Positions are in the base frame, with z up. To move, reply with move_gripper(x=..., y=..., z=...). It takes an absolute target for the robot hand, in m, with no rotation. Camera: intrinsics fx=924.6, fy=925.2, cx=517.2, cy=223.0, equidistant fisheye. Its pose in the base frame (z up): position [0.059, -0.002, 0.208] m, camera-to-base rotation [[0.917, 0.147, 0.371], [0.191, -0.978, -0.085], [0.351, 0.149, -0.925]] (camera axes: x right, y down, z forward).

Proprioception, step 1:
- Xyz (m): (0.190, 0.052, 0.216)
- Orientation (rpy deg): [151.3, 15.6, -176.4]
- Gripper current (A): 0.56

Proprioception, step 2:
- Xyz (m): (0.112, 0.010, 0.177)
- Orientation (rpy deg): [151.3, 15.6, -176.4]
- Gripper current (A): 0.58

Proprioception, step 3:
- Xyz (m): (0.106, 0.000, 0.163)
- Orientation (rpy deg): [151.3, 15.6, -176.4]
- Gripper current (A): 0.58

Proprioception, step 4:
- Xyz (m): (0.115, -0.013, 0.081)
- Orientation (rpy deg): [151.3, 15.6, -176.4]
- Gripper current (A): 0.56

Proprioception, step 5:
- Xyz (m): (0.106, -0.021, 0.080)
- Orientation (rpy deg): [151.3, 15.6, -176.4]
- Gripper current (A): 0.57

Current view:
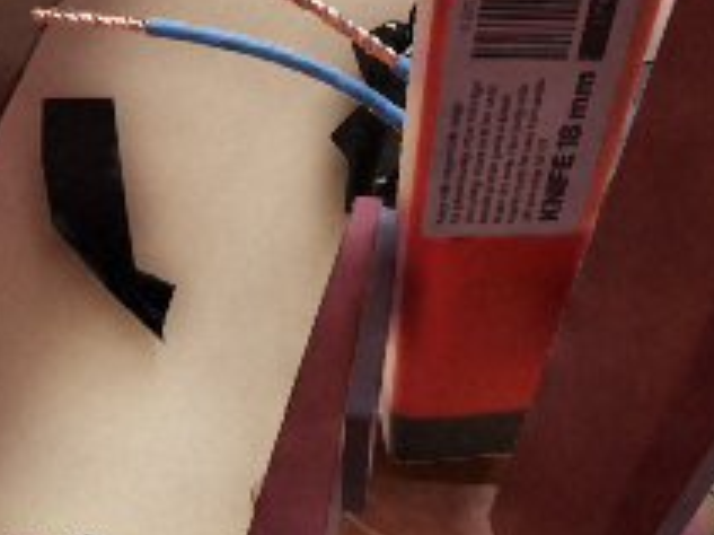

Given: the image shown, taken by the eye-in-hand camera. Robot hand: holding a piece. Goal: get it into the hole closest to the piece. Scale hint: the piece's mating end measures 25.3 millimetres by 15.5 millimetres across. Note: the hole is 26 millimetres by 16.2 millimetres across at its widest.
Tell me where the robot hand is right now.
(0.106, -0.021, 0.080)
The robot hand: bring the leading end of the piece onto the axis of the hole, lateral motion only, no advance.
move_gripper(x=0.106, y=-0.022, z=0.082)
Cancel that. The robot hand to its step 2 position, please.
move_gripper(x=0.112, y=0.010, z=0.177)
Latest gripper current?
0.57 A
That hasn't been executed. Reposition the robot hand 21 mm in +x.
move_gripper(x=0.127, y=-0.021, z=0.080)
